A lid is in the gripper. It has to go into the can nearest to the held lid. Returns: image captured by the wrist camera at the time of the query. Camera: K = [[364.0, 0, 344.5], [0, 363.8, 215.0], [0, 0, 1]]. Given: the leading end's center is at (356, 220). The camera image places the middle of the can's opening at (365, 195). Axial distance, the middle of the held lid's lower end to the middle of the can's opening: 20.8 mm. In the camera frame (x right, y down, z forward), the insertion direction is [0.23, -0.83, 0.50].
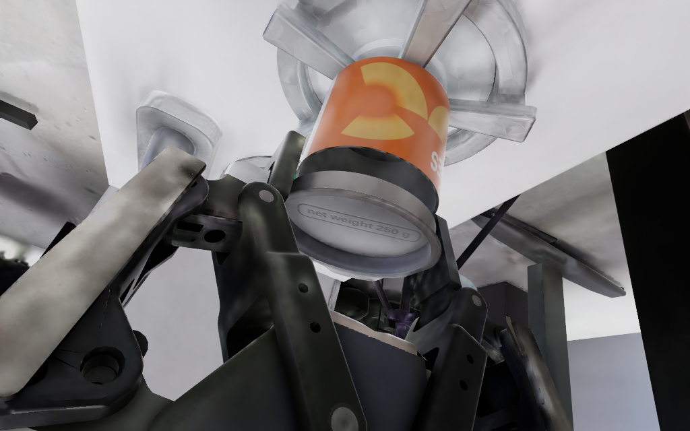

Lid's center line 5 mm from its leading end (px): (353, 231)
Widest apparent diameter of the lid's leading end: 158 px
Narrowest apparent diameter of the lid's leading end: 78 px
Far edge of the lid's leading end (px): (348, 250)
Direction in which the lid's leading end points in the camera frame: [0.23, -0.84, 0.49]
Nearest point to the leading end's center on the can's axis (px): (355, 235)
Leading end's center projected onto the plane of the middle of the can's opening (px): (367, 178)
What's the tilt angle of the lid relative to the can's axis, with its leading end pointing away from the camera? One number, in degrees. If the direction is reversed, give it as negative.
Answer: -1
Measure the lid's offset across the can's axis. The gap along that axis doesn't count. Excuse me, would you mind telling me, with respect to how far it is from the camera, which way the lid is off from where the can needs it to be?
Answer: Too near the camera
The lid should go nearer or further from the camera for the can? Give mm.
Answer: Further, 12.7 mm.
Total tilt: 1 deg
